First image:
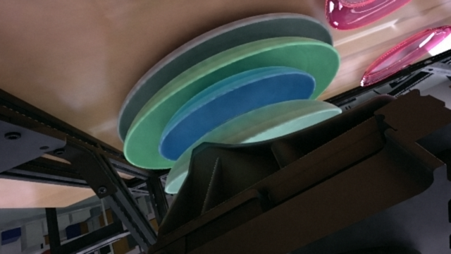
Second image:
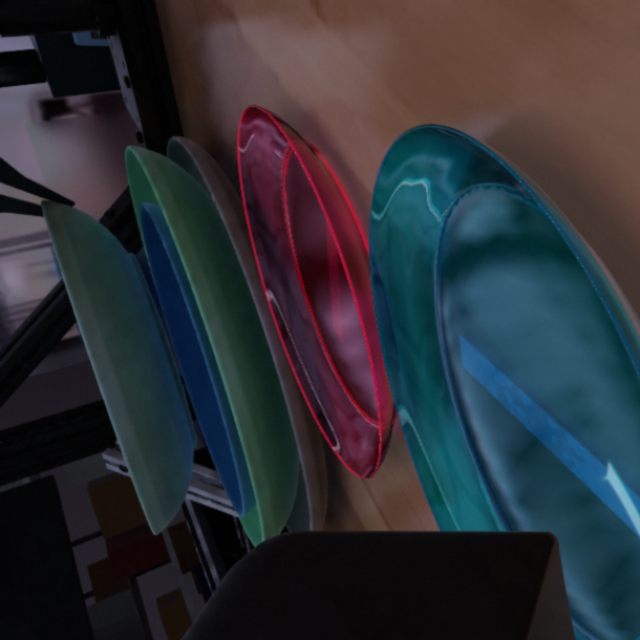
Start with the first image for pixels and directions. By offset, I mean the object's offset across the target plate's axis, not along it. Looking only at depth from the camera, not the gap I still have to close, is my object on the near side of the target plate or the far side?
It's on the near side.
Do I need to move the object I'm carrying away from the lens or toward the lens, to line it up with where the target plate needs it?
I need to move it away from the lens.
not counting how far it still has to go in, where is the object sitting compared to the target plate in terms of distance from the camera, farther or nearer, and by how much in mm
nearer, 12 mm
